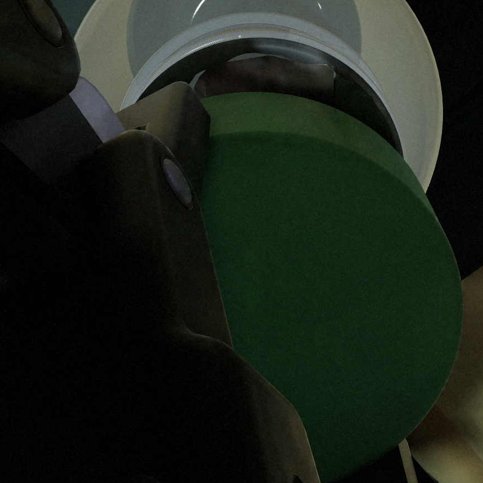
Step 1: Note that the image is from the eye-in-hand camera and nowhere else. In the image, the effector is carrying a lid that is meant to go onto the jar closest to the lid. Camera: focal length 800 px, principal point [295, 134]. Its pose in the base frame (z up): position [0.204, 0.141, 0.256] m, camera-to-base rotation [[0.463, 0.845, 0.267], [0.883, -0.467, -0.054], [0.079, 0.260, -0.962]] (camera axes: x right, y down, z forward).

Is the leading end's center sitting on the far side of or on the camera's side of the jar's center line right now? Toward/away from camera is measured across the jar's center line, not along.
far side
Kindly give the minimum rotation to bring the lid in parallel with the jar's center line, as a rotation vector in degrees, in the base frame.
[-2, -3, 0]
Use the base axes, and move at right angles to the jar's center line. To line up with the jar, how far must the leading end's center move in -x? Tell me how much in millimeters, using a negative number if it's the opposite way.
10.6
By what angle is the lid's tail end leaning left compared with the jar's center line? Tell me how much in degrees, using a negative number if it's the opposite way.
0
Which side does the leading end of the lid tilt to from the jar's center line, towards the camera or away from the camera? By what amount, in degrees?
4° towards
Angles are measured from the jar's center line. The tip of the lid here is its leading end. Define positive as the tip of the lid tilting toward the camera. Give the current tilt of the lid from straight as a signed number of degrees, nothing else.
4
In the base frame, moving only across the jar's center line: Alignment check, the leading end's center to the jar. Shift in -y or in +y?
+y
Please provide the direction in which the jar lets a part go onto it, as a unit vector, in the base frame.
[0.00, 0.00, -1.00]
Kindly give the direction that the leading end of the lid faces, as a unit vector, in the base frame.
[-0.05, 0.03, -1.00]
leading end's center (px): [254, 270]
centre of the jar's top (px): [262, 186]
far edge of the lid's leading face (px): [268, 424]
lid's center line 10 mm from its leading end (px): [255, 302]
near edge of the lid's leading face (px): [236, 91]
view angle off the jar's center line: 19°
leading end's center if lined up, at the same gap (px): [263, 195]
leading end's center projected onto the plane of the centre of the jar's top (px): [253, 260]
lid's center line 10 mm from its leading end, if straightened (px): [256, 299]
